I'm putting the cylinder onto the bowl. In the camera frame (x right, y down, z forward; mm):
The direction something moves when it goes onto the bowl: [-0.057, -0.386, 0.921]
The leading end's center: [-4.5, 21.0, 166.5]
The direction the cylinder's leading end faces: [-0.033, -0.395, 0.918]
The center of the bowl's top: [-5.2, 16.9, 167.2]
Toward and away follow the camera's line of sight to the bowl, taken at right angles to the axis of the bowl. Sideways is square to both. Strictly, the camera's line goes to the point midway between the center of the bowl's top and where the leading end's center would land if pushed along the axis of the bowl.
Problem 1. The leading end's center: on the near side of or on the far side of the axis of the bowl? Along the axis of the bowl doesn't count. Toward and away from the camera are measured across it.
far side
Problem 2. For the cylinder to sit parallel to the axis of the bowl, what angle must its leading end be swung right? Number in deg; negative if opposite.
-1
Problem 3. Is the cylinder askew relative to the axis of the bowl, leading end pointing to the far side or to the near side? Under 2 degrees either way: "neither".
neither
